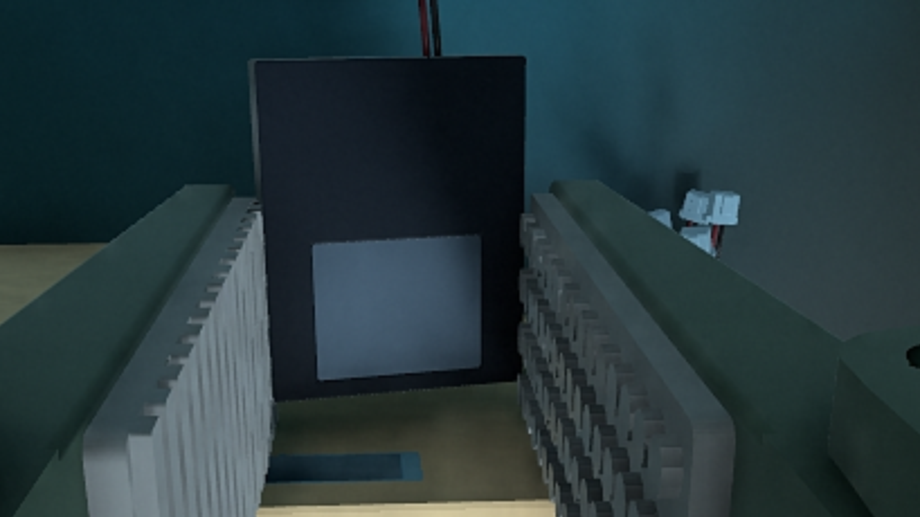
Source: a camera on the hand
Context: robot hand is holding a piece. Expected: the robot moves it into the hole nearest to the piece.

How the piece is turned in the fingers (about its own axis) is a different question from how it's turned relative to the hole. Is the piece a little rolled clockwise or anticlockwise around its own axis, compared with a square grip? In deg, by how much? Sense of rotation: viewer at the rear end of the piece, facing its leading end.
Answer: 13.1 deg anticlockwise
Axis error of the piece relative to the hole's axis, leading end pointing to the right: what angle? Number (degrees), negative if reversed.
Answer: +0.4
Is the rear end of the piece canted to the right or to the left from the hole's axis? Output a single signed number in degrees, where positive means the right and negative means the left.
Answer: -0.4
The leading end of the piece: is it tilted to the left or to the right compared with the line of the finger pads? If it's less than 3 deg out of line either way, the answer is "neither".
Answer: neither
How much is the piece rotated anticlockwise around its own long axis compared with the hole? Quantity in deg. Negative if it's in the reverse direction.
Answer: +12.0
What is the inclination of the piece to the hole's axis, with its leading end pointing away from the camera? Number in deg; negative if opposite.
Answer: -4.9
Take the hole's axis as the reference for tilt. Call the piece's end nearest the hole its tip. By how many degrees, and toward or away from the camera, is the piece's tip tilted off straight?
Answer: 4.9 degrees, toward the camera.
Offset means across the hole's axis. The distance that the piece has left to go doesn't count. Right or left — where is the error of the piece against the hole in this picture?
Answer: Right
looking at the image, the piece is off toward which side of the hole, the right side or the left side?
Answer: the right side
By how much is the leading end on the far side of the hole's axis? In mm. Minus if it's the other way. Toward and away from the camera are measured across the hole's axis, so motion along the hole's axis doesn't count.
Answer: +6.7
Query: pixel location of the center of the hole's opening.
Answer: (265, 469)
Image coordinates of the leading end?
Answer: (395, 385)
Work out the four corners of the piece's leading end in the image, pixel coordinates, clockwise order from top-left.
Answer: (266, 390), (508, 370), (522, 381), (273, 402)
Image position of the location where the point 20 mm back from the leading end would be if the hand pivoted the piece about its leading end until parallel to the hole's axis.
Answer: (393, 179)
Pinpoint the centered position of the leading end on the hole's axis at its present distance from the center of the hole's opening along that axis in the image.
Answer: (262, 415)
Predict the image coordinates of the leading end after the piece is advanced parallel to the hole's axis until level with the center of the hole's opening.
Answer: (396, 437)
